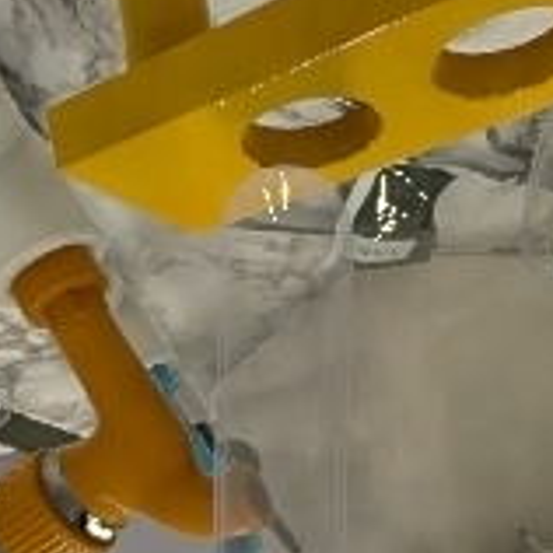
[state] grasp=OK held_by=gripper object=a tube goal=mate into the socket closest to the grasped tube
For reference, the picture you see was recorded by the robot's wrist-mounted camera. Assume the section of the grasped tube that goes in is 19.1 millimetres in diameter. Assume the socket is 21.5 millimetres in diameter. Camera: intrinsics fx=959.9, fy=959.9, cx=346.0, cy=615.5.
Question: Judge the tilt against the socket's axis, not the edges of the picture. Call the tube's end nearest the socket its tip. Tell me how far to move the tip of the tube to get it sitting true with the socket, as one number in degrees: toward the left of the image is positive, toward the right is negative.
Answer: 11°
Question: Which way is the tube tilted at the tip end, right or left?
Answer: Right
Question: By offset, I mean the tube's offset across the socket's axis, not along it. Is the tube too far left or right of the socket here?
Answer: left
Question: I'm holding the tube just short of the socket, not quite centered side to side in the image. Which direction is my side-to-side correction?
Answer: Rightward.
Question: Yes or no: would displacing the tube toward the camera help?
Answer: No
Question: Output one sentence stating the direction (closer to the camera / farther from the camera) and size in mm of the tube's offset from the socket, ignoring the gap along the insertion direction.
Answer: The tube is 7.0 mm closer to the camera.
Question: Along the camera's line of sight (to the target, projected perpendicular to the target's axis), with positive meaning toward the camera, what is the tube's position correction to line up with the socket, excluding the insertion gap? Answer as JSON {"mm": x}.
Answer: {"mm": -7.0}
